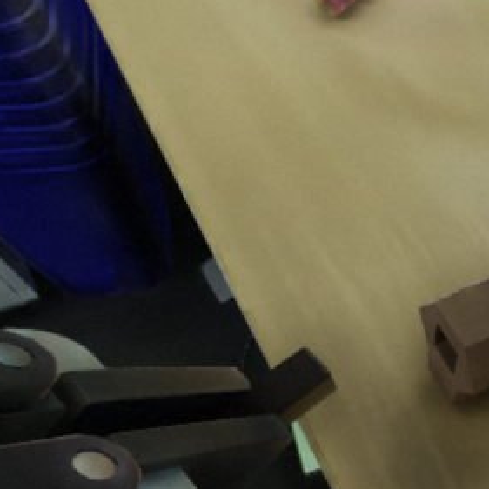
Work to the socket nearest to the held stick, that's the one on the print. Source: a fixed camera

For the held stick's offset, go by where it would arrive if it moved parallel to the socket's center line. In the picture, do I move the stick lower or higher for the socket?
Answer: Move it lower in the picture.
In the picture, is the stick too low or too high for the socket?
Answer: It's too high in the picture.
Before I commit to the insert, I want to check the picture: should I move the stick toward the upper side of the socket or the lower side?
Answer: Move it toward the lower side in the picture.
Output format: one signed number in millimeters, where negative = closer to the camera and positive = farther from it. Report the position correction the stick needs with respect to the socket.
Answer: 4.0
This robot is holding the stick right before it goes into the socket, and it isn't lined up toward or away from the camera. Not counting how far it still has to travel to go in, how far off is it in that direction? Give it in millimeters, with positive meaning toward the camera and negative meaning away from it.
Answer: +4.0 mm
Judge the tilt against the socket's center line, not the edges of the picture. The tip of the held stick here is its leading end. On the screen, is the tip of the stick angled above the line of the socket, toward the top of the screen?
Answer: Yes
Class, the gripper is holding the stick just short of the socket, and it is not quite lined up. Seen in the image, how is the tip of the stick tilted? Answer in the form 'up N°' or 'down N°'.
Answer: up 13.5°
